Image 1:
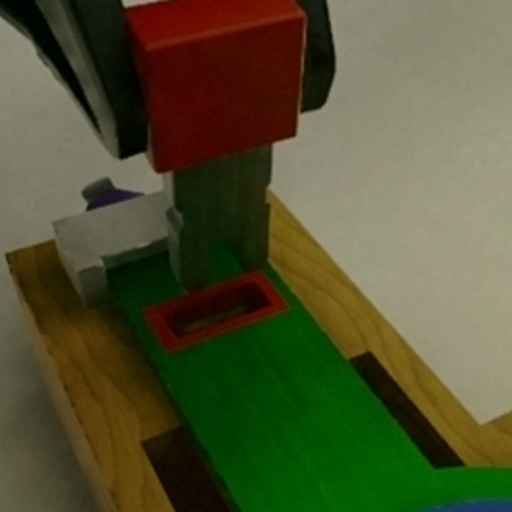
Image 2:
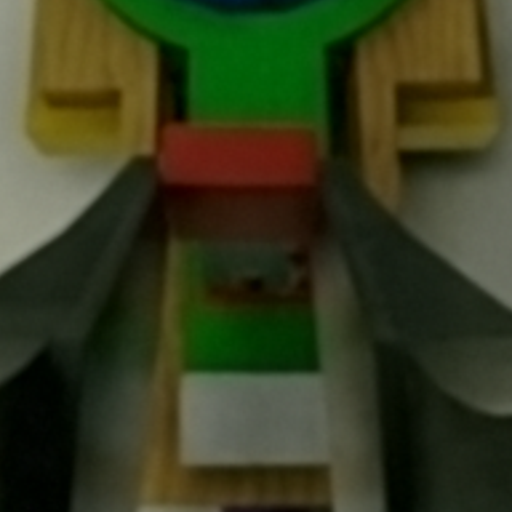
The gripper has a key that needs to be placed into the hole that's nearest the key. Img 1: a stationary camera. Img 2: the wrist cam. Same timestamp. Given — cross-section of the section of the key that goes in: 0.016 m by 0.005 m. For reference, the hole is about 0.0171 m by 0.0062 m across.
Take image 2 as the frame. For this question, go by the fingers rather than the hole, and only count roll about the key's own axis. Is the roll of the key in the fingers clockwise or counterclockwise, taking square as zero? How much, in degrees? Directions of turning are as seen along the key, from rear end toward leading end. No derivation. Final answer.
Counterclockwise, 0.1°
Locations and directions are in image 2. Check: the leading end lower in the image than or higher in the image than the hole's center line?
Lower
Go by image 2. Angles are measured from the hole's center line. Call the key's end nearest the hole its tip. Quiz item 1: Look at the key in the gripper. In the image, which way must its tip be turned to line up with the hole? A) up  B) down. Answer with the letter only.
A
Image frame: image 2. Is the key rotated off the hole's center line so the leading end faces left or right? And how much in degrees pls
Left, 1.0°
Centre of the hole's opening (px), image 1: [216, 309]
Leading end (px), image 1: [220, 278]
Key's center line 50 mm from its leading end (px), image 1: [214, 24]
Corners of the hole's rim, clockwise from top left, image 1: [161, 314], [253, 282], [269, 304], [176, 337]
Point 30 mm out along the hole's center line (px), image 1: [201, 162]
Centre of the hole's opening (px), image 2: [259, 275]
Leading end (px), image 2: [247, 283]
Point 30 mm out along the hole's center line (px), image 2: [254, 242]
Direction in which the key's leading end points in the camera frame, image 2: [0.03, 0.51, 0.86]
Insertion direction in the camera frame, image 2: [0.05, 0.35, 0.93]
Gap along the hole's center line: 4.6 mm
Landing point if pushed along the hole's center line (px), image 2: [248, 287]
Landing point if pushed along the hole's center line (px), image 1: [222, 297]
